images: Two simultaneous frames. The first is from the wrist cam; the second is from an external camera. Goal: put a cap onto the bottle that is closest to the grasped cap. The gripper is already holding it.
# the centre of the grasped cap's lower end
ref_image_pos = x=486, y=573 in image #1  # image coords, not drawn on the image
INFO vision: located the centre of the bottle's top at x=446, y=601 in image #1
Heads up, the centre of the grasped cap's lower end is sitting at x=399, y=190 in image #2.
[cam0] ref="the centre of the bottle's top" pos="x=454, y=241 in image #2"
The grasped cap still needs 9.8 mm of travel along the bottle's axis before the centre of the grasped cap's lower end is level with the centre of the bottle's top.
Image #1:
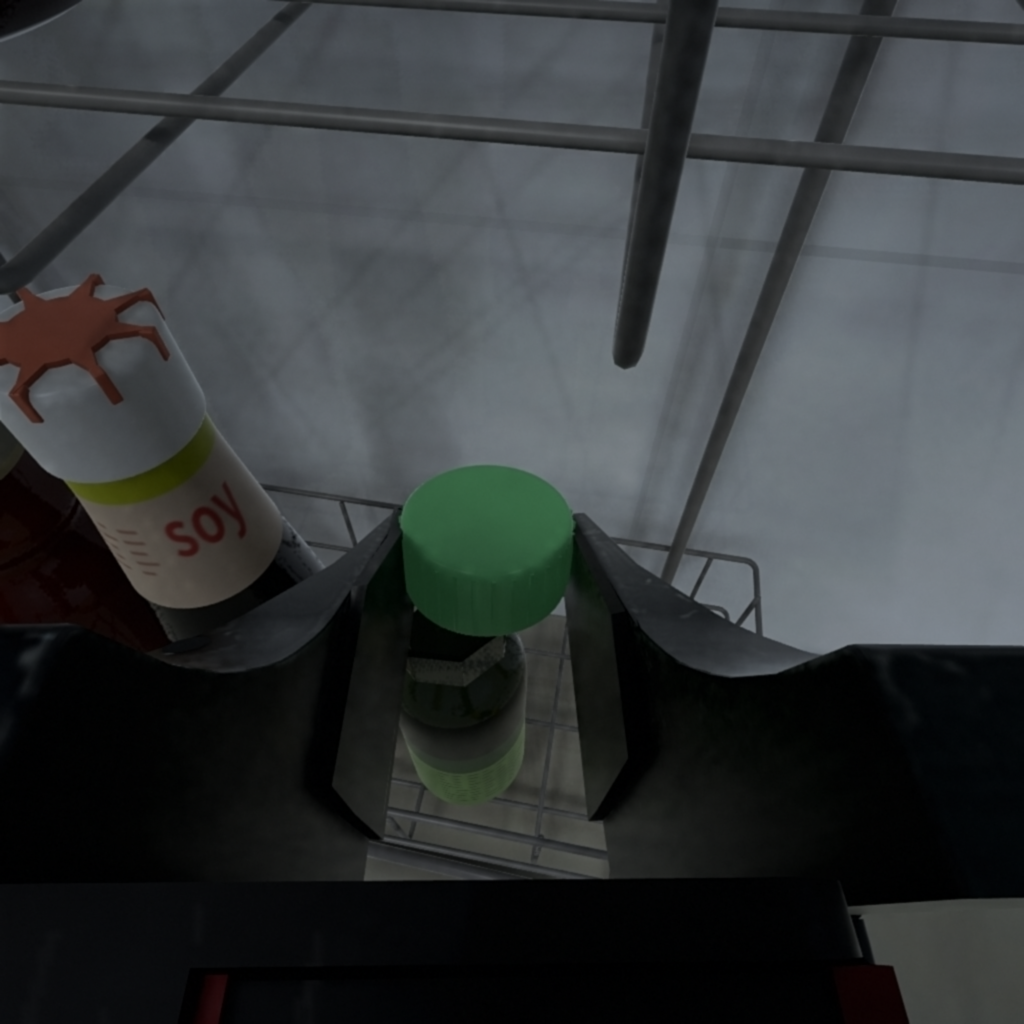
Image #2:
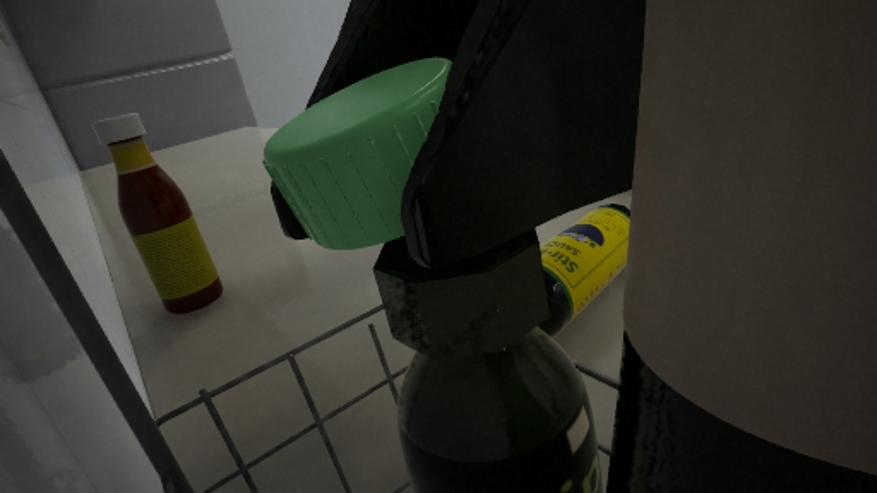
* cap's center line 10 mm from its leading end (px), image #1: x=487, y=540
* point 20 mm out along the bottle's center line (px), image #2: x=431, y=132
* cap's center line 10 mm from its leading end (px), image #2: x=375, y=143
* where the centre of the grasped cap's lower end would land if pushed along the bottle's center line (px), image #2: x=410, y=238
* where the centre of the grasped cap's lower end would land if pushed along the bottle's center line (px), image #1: x=488, y=594
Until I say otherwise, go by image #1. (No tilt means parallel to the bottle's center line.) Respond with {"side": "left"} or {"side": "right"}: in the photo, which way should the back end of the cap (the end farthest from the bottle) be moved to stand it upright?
{"side": "left"}
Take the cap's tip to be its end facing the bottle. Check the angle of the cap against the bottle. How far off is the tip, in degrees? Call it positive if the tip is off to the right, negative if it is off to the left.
-4°
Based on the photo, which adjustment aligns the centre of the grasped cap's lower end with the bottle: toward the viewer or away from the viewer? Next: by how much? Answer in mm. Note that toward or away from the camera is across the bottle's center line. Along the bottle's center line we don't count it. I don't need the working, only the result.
0.4 mm toward
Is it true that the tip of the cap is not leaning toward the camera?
No
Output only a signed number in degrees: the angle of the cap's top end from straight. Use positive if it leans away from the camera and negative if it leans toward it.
13
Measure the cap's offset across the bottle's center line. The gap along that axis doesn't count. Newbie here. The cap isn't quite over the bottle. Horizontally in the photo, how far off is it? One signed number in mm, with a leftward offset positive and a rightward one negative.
-10.0 mm
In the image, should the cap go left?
Yes
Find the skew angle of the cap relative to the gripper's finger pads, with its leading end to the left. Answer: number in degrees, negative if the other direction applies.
0
